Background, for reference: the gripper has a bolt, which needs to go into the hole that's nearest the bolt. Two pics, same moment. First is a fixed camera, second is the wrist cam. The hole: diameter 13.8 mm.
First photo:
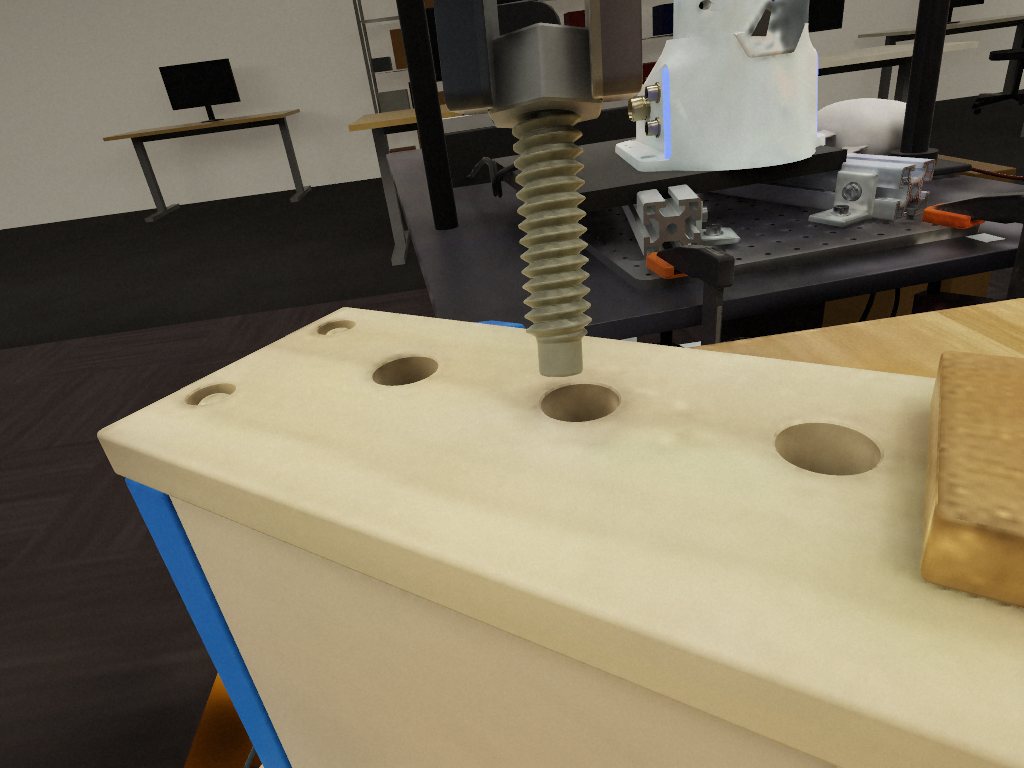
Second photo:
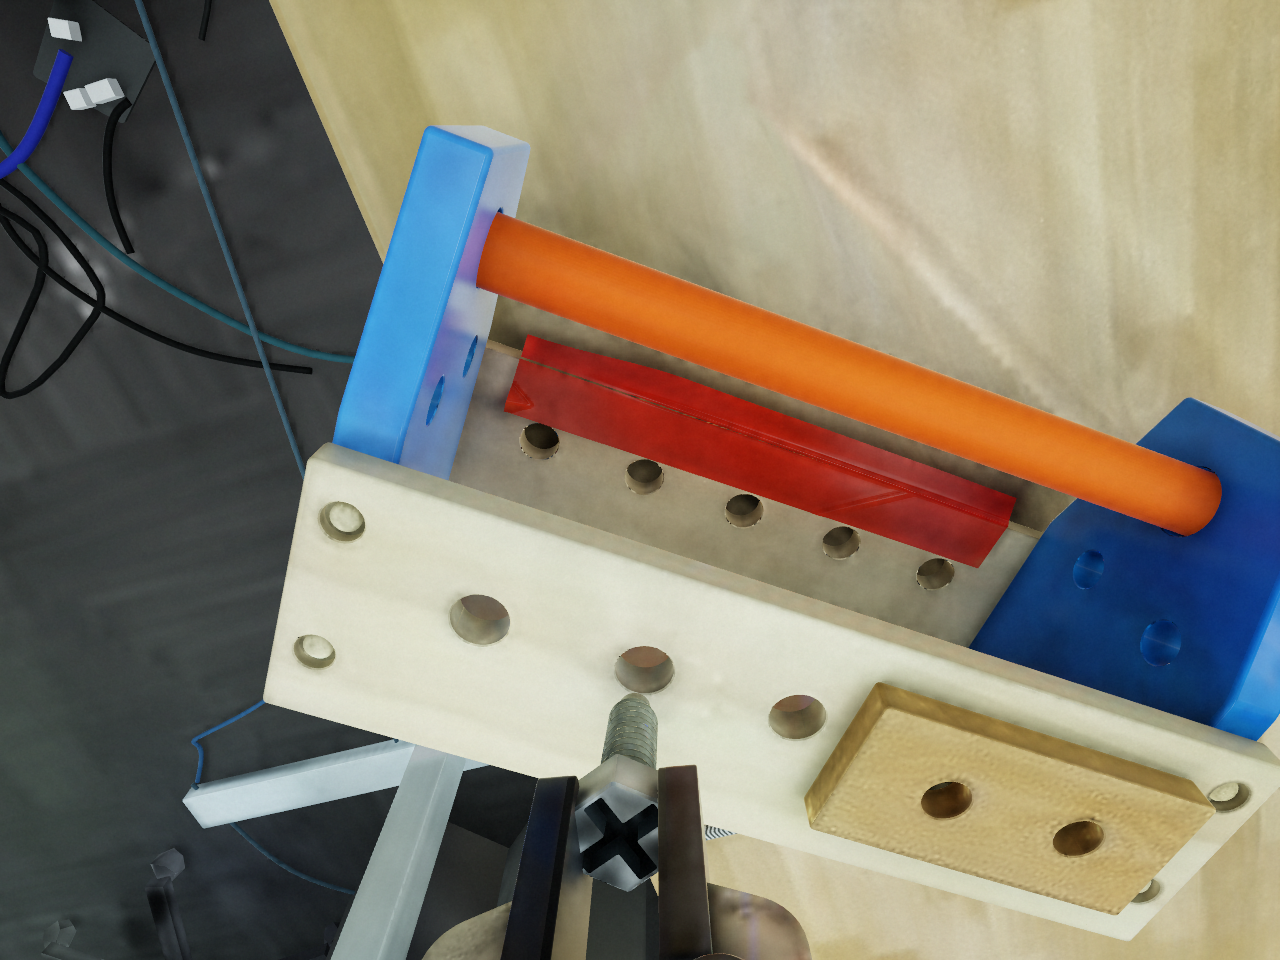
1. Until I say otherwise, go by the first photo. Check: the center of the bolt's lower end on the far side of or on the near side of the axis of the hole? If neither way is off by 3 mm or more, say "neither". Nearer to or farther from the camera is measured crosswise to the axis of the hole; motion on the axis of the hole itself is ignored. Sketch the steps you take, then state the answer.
The first photo: leading end at (561,374), hole at (579,400)
The second photo: leading end at (634,706), hole at (644,670)
Let g be the gap along the axis, d the offset away from the first photo's camera, and s the offset to the right in the first photo
s ≈ -2.7 mm
In the first photo it looks 4.7 mm out along the axis: 0.87 g + 0.49 d + 0.01 s = 4.7
In the second photo it looks 8.1 mm out along the axis: 0.63 g - 0.77 d - 0.13 s = 8.1
Solving: g = 7.6 mm, d = -3.8 mm
Answer: near side

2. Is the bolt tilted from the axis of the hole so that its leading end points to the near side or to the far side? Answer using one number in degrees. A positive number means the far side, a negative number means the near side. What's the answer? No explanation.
-17

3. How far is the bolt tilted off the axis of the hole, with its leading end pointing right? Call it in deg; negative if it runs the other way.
-1
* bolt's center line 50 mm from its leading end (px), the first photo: (542,54)
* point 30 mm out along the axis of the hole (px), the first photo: (566,234)
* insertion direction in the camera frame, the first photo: [0.12, 0.88, 0.46]
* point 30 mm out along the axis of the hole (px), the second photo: (642,766)
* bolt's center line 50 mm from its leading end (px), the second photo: (621,834)
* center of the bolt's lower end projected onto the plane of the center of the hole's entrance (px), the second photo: (635,685)
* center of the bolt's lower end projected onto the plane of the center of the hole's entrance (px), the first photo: (564,412)

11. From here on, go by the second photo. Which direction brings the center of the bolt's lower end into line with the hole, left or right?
right
